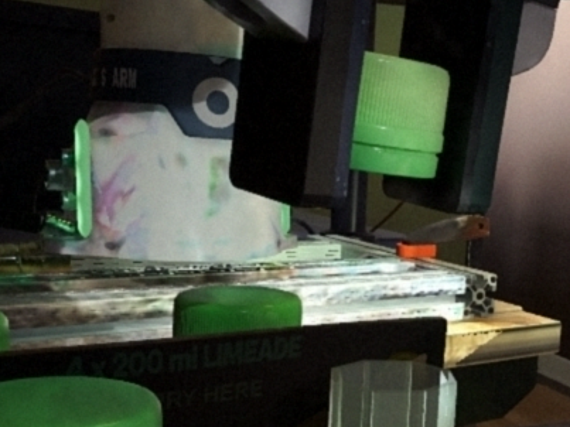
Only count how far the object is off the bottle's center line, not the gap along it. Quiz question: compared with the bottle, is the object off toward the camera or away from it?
Away from it

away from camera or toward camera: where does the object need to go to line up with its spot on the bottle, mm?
toward camera, 11.4 mm

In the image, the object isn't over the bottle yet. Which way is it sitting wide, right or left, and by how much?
Left, 7.1 mm

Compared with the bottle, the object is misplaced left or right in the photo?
Left

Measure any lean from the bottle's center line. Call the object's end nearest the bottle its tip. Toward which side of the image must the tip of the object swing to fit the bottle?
Right

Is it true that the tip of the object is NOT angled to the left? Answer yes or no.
no
